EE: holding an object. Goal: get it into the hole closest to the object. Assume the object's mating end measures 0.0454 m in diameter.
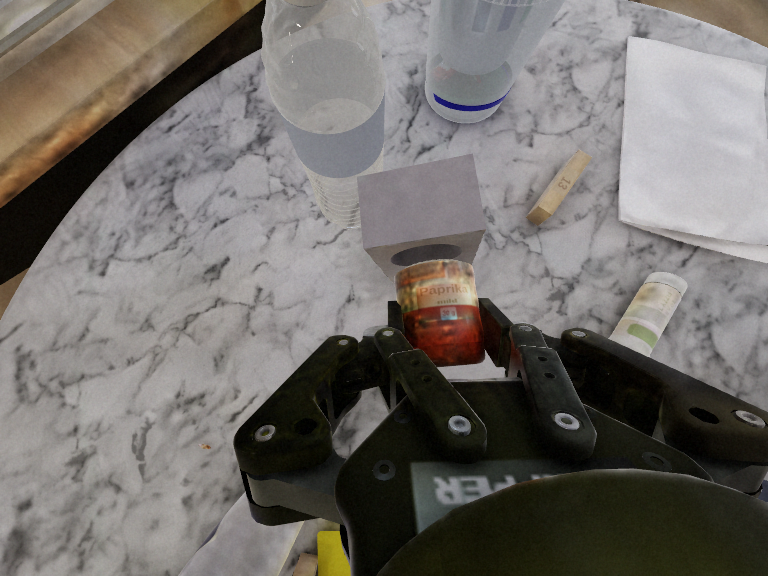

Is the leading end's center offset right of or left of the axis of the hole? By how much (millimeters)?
Right, 3 mm
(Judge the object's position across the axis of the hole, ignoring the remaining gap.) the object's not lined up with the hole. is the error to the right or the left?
to the right
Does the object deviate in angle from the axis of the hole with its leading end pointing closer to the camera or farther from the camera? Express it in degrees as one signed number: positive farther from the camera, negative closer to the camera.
4
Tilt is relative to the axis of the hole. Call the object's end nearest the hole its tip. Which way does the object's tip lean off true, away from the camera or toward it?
Away
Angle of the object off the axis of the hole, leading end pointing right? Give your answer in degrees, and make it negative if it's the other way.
0
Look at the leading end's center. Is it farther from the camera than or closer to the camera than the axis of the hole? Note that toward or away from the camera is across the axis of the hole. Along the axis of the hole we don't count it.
Closer
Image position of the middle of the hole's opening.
[425, 256]
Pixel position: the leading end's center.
[432, 269]
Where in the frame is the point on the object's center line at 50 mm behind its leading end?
[443, 357]
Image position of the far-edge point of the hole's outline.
[427, 265]
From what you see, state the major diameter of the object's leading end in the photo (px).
68 px
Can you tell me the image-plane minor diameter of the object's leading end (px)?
21 px
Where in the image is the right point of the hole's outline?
[462, 251]
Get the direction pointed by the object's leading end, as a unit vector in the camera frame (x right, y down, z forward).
[-0.08, -0.96, 0.26]
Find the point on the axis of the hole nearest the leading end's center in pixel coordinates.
[428, 276]
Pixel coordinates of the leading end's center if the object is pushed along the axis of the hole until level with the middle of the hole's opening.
[429, 247]
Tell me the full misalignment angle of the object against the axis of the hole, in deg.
4°
